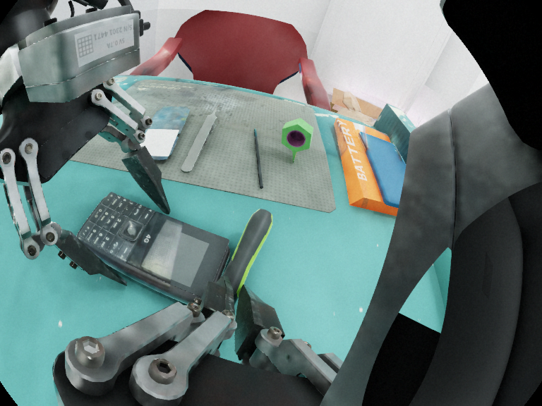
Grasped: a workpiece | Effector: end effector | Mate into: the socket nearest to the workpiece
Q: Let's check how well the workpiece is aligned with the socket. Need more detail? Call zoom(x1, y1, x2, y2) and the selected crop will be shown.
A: zoom(170, 120, 370, 320)
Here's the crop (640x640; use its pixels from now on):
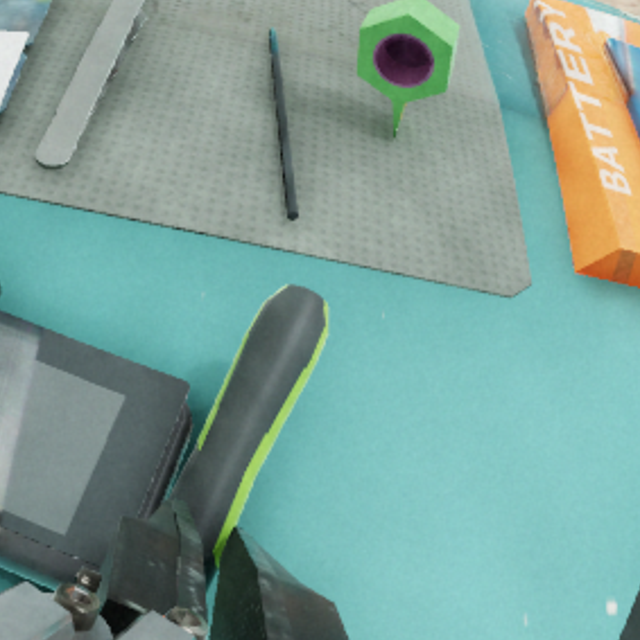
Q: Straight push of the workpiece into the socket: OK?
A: Not yet. Tilt the workpiece's rear end 3° right and 15° towards the camera, pivoting on its leading end. Then push it straight in.
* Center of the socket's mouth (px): (403,61)
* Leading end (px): (306,295)
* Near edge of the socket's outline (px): (412,38)
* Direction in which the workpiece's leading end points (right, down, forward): [0.38, -0.80, 0.45]
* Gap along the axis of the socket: 115.7 mm
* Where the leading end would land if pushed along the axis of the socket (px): (404,62)
